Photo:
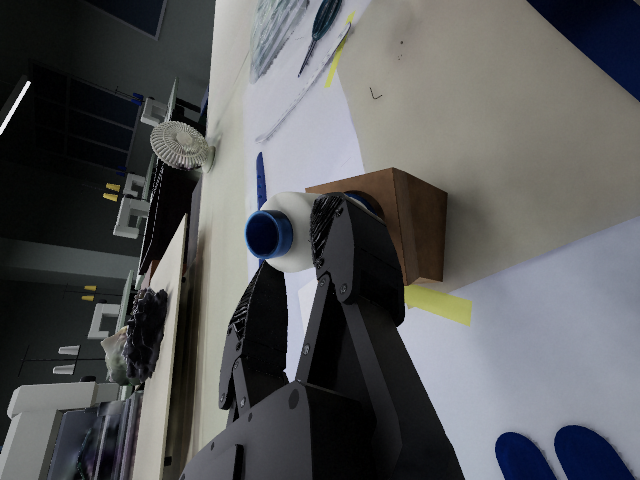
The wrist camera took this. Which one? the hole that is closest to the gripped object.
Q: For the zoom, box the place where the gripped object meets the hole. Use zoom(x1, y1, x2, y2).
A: zoom(230, 80, 460, 310)
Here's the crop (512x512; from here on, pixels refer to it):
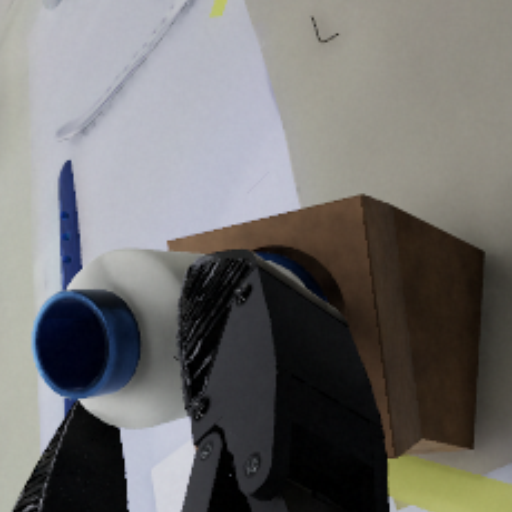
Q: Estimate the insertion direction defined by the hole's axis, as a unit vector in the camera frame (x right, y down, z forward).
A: [0.53, -0.08, 0.85]
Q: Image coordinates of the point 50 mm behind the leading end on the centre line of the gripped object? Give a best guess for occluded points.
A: [196, 333]
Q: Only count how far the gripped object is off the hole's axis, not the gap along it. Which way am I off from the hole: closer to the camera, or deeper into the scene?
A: Deeper into the scene.
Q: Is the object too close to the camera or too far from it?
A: Too far
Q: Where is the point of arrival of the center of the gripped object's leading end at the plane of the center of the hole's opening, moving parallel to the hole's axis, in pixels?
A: [266, 325]
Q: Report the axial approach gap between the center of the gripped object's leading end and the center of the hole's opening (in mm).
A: 2.7 mm
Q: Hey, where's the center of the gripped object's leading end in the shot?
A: [263, 326]
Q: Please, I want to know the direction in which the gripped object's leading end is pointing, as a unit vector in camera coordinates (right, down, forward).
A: [0.53, -0.09, 0.84]
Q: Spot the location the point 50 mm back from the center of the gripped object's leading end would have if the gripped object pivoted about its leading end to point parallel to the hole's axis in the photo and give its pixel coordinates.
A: [196, 333]
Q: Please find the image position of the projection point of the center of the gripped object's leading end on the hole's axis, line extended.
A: [269, 324]
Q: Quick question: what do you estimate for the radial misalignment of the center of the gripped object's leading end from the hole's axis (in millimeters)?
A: 2.9 mm
